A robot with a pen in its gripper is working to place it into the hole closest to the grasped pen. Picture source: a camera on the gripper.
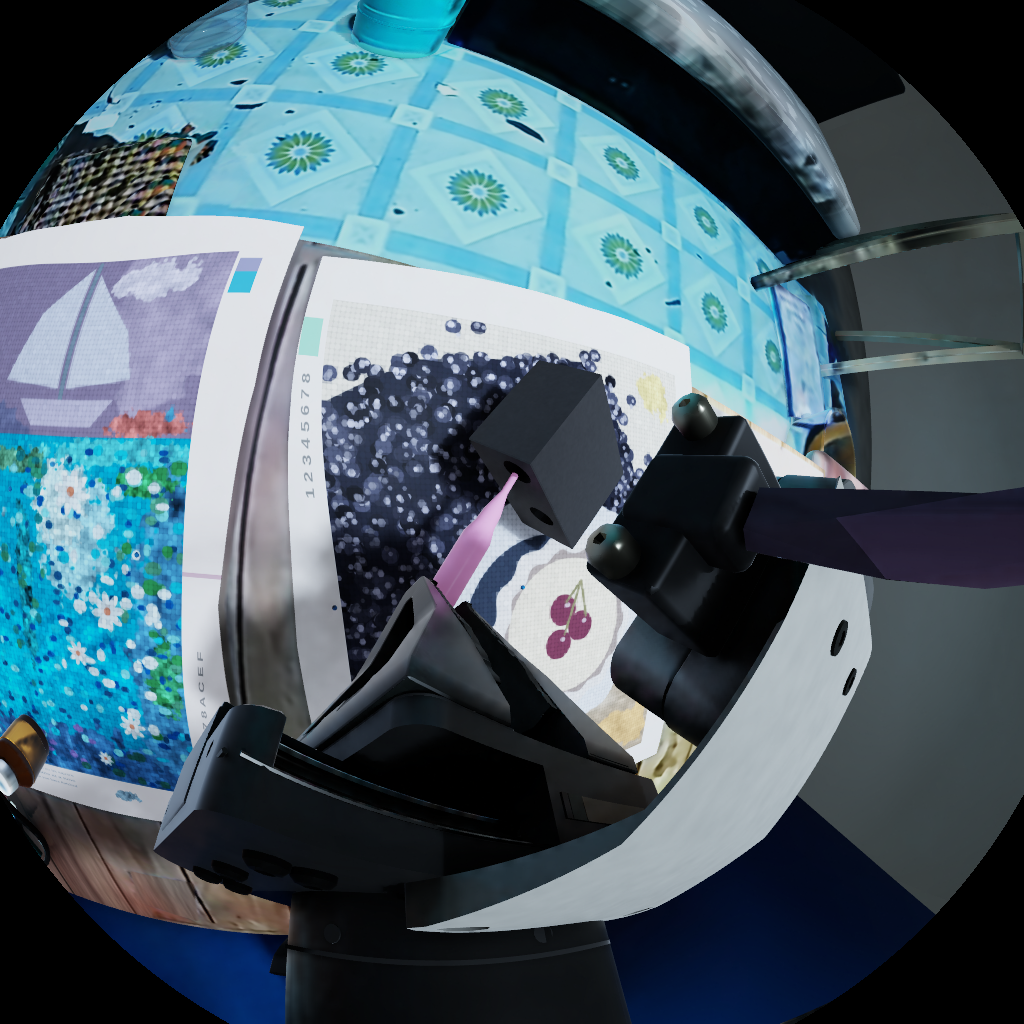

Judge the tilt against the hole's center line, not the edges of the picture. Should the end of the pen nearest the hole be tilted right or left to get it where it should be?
right
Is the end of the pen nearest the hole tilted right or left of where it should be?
left
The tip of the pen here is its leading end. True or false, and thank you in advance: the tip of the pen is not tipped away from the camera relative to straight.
False
